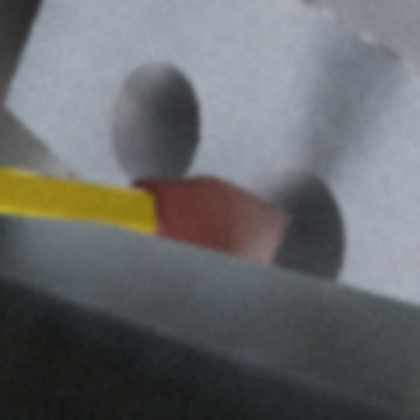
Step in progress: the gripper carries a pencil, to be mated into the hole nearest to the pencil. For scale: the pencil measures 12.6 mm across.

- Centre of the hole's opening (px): (287, 237)
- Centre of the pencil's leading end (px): (276, 239)
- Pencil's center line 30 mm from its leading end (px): (75, 212)
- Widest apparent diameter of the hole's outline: 148 px
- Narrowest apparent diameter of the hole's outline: 111 px
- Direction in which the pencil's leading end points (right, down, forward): [0.82, 0.20, 0.54]
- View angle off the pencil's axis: 47°
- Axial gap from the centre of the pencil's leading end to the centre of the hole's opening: 2.4 mm
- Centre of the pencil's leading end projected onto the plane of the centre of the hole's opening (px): (289, 239)
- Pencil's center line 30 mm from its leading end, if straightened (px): (89, 244)
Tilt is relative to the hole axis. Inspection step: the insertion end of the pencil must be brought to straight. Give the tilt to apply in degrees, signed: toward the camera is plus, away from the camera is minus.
-5°
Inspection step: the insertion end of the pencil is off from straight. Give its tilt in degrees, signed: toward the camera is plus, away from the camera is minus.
5°
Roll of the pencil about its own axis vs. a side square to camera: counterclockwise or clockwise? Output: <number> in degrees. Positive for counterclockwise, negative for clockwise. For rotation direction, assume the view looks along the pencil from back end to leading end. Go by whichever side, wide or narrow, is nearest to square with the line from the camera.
-28
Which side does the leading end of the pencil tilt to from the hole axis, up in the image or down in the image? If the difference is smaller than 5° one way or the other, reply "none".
Down
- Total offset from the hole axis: 0.5 mm
